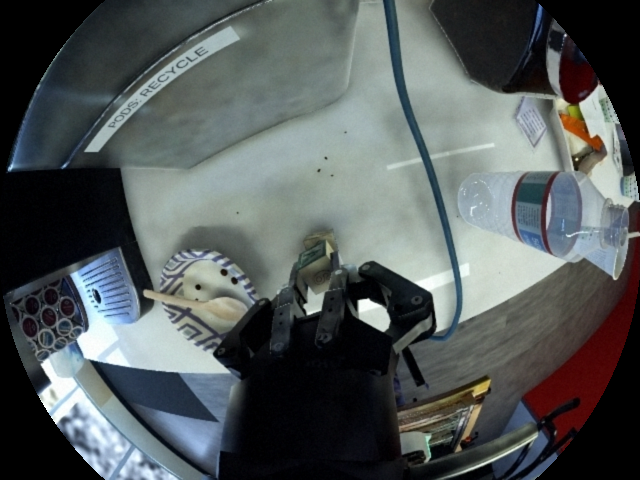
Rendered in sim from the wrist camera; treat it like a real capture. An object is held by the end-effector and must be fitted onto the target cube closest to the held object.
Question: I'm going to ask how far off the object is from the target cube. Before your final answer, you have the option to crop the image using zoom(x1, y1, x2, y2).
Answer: zoom(270, 200, 370, 300)
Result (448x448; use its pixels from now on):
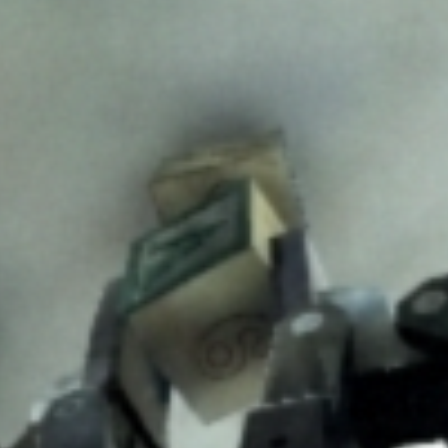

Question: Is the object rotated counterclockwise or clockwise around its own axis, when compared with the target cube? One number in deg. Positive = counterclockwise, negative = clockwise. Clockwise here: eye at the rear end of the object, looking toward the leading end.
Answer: 16

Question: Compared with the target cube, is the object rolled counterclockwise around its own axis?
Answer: Yes

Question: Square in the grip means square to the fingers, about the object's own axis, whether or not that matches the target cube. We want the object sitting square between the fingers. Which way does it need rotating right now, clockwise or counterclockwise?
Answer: It needs rotating clockwise, by 8°.

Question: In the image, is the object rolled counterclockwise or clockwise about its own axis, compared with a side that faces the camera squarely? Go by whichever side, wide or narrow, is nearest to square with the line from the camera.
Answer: Counterclockwise

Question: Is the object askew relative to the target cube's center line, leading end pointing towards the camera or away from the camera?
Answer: Towards

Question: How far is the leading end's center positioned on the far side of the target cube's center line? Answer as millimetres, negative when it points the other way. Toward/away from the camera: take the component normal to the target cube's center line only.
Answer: 5.8

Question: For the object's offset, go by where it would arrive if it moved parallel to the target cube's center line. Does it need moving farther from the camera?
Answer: No.
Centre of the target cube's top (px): (233, 230)
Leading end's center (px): (227, 263)
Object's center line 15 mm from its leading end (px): (225, 300)
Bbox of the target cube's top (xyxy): [146, 145, 319, 311]
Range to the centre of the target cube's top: 21.4 cm
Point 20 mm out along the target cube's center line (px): (229, 258)
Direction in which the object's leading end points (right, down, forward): [0.02, -0.41, 0.91]
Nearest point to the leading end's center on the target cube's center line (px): (232, 237)
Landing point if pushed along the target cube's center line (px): (228, 256)
